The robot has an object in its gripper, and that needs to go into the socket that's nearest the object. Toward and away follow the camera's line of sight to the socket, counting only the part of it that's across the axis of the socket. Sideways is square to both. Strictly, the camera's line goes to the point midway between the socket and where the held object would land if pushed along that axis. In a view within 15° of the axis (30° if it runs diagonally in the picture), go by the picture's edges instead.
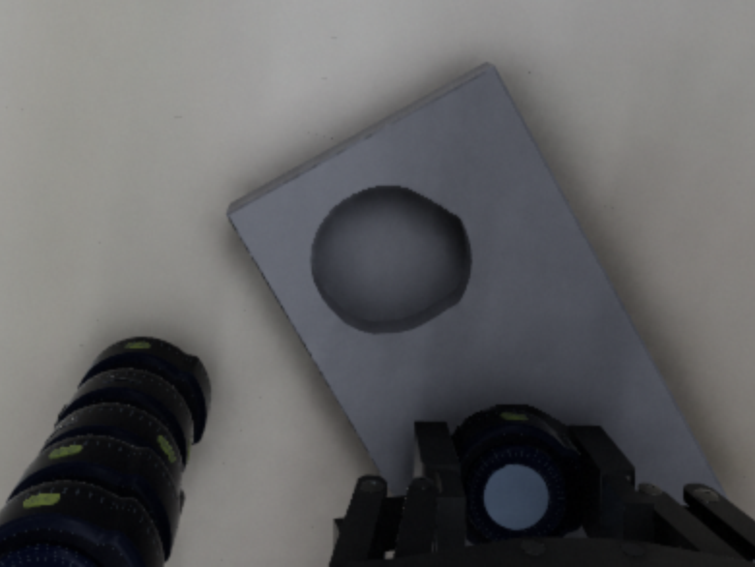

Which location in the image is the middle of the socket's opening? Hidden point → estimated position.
(513, 473)
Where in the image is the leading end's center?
(508, 471)
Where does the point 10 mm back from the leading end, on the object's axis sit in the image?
(518, 492)
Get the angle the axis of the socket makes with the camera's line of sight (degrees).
34.2°
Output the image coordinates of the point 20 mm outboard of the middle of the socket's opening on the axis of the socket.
(535, 530)
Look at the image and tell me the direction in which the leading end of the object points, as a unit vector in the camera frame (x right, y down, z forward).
[0.02, 0.00, 1.00]
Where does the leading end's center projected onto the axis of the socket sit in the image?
(516, 482)
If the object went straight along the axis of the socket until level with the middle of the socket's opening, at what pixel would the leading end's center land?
(504, 463)
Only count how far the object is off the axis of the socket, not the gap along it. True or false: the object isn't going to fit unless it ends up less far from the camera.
False
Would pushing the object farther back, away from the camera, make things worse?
No
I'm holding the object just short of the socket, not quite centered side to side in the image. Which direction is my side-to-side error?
Leftward.
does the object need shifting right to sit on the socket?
yes
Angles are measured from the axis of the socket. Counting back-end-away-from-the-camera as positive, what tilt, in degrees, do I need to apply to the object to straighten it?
7.5 degrees
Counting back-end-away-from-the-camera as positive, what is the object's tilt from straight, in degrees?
-7.5 degrees
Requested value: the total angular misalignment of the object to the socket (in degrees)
7.9°
